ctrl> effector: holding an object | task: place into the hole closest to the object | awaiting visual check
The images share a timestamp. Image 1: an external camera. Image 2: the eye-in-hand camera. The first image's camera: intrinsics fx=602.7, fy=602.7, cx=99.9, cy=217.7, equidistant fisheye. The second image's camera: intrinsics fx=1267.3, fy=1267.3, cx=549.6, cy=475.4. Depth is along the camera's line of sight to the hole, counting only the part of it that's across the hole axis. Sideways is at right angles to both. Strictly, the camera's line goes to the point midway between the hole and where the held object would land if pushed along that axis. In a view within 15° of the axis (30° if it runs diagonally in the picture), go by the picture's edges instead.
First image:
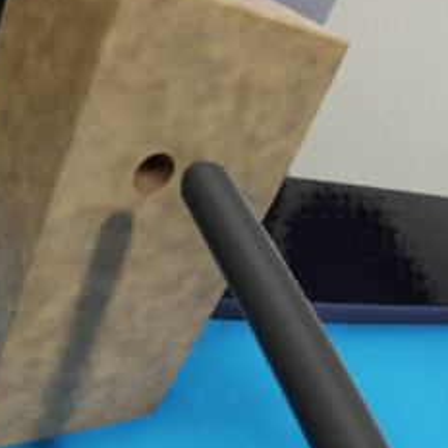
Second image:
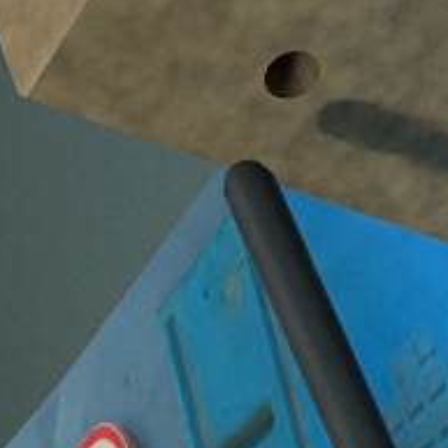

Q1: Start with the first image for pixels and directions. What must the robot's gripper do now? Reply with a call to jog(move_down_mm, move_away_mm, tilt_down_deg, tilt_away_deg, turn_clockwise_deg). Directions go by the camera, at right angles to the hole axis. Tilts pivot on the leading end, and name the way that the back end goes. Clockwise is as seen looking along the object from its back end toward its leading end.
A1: jog(4.4, 10.0, -12, 3, 0)
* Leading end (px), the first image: (196, 169)
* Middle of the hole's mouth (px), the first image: (154, 173)
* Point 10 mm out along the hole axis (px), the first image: (191, 212)
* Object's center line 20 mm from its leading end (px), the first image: (269, 297)
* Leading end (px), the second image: (240, 165)
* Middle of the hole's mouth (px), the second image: (292, 75)
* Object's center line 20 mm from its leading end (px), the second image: (304, 311)
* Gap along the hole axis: 13 mm
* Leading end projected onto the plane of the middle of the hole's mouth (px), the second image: (204, 89)
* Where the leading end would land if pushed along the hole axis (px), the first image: (140, 117)

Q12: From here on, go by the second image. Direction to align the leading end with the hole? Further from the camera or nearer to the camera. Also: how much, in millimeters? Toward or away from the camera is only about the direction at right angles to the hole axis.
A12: Further, 4 mm

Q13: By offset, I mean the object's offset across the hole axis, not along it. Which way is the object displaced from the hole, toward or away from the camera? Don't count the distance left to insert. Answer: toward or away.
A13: toward

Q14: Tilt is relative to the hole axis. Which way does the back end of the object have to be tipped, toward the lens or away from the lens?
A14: Toward the lens
